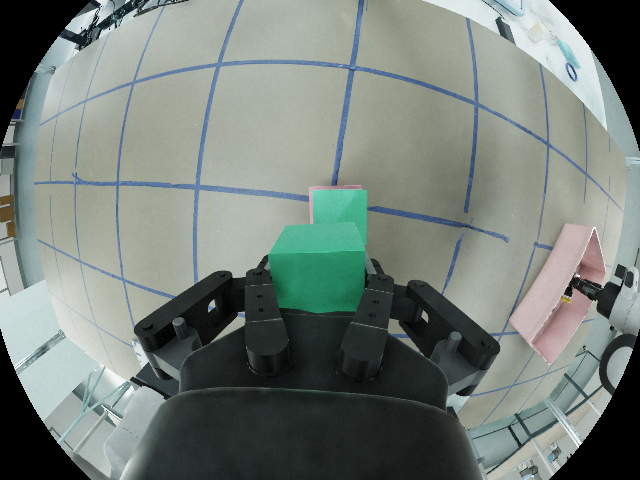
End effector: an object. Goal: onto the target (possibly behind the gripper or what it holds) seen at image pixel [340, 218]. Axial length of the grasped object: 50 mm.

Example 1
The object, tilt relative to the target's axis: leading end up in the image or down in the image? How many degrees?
up, 7°
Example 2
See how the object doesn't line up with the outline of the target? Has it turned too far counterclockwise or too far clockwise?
counterclockwise
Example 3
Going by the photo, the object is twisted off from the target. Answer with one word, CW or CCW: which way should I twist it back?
CW
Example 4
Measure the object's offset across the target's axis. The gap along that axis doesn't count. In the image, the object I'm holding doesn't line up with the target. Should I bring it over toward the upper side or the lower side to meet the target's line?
upper
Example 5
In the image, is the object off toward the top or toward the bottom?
Bottom
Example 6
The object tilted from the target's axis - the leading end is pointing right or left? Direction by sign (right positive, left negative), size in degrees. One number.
0
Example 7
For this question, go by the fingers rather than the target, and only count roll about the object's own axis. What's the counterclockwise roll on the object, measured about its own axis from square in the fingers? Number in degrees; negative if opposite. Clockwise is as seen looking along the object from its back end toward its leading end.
6
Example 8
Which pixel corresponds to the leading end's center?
(321,254)
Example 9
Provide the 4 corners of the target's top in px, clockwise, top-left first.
(311,190), (367,189), (367,245), (313,246)
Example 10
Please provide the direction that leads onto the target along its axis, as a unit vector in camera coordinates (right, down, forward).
[0.03, -0.23, 0.97]
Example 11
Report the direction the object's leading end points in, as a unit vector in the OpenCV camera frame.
[0.03, -0.35, 0.94]
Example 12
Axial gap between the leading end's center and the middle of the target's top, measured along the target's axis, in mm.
Unclear when looking along the axis: about 29 to 50 mm. A side view would help.
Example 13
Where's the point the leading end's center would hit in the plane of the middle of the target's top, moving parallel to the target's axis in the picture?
(322,241)
